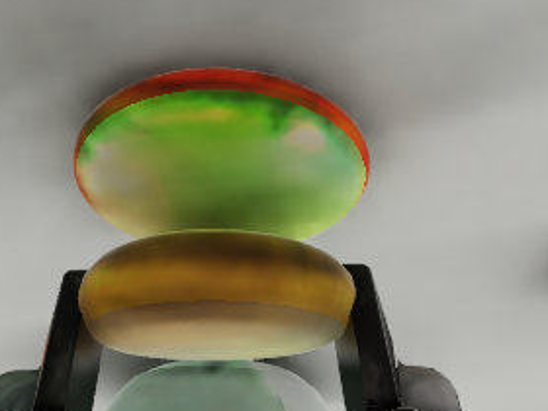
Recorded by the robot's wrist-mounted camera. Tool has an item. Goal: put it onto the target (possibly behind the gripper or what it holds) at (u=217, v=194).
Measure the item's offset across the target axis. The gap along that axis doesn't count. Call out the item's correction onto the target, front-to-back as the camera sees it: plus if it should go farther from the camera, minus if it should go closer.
-4.9 mm

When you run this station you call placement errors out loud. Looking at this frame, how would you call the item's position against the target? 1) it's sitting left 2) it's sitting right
2

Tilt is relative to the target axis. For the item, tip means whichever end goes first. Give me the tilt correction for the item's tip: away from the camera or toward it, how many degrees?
Away from the camera, 8°
